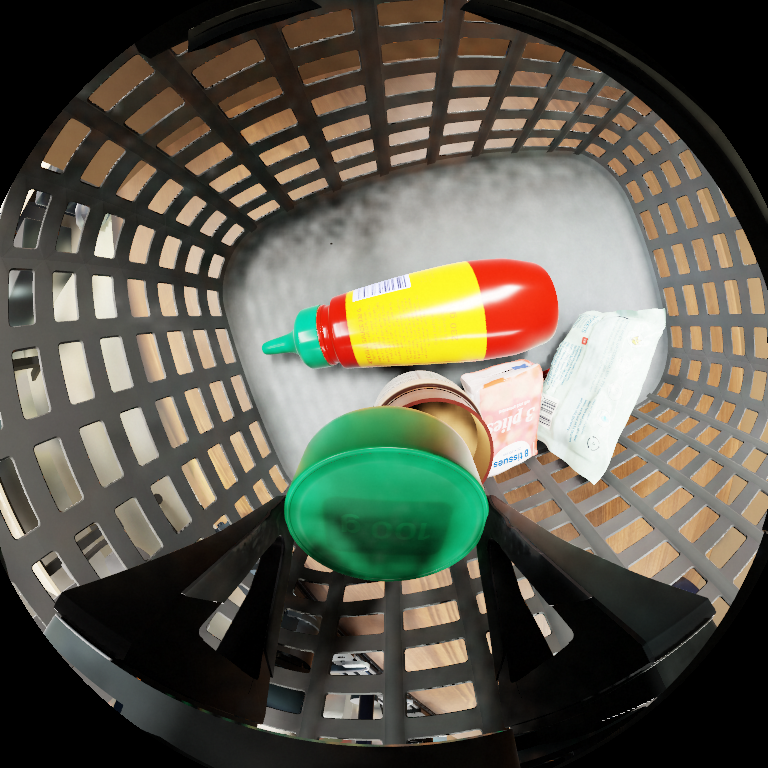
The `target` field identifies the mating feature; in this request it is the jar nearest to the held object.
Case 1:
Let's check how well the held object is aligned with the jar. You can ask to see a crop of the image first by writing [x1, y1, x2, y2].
[170, 290, 570, 690]
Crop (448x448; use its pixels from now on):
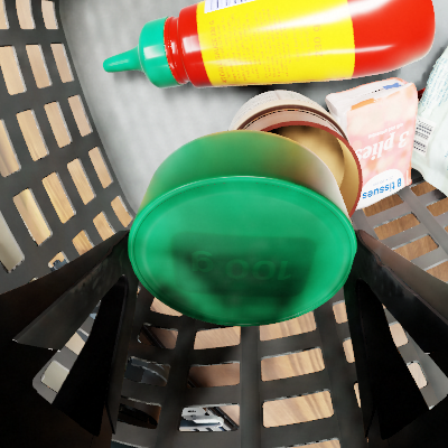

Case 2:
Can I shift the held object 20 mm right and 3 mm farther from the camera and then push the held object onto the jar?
No. Tilt the held object's back end 12° closer to the camera, pivoting on its leading end. Then make that move, and slide it straight on.
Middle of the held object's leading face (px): (243, 217)
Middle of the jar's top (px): (294, 190)
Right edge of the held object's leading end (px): (340, 204)
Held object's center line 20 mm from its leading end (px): (242, 260)
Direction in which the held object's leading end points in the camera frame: [0.02, -0.36, 0.93]
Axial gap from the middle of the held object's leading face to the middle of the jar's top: 24 mm
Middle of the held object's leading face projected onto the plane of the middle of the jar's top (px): (244, 190)
